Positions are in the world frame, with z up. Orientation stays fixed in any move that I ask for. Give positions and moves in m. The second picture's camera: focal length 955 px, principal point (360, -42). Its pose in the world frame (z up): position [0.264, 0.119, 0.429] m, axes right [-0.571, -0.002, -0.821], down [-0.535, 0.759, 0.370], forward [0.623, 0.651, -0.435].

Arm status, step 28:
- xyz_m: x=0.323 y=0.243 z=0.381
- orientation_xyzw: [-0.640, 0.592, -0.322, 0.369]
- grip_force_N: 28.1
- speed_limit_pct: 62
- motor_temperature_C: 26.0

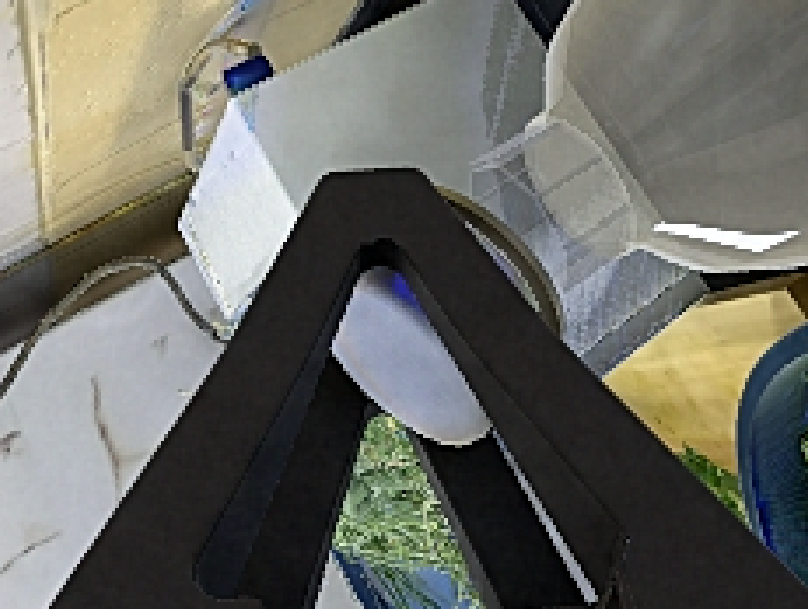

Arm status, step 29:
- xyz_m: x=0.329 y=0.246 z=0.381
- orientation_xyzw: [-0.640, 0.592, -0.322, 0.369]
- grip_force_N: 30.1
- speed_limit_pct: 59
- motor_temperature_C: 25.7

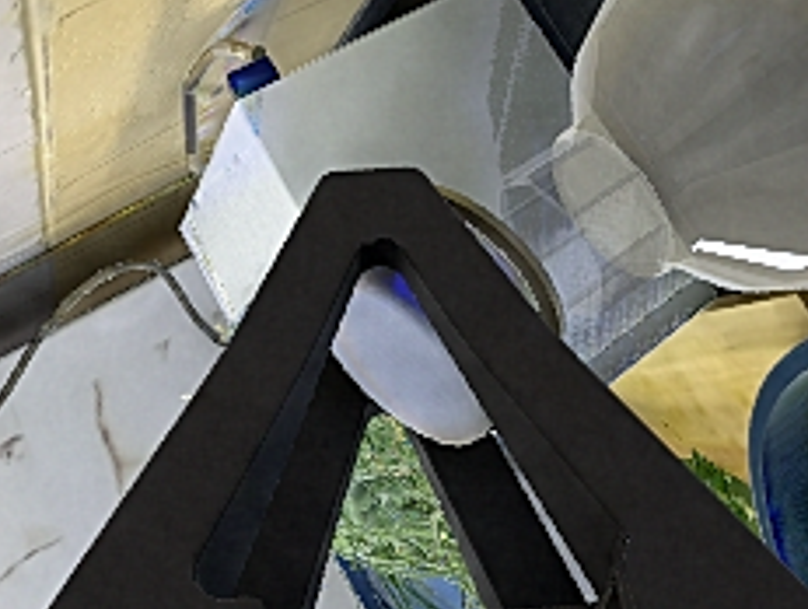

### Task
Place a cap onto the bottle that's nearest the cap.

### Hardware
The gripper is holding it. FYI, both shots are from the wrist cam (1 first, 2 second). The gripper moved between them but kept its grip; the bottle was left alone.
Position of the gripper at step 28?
x=0.323 y=0.243 z=0.381
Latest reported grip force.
30.1 N
